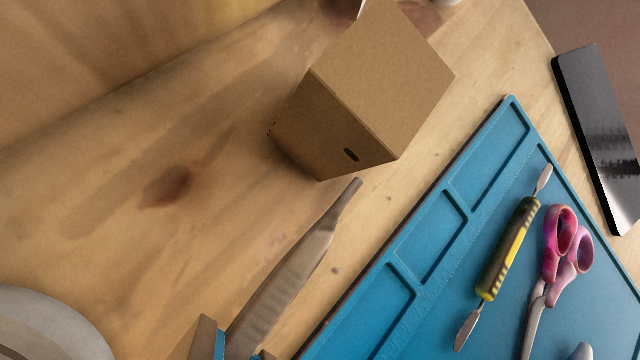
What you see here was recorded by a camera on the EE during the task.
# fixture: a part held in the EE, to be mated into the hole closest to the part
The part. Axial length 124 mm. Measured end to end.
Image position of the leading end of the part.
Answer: (360, 178)

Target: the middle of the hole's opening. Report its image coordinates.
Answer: (351, 154)

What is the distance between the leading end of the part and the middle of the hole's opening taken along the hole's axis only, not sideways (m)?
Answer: 0.0037

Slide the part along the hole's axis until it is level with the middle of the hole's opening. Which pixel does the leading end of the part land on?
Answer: (365, 170)

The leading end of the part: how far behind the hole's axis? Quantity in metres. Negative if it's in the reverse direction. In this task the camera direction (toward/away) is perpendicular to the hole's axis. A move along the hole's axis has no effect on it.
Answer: 0.0030

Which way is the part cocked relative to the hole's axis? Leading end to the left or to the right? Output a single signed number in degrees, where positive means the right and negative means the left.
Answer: 0

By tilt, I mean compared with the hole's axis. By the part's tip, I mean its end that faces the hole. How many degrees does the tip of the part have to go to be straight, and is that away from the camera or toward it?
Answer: 7°, away from the camera

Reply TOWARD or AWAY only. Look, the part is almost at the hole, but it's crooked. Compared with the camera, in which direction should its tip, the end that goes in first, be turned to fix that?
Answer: AWAY
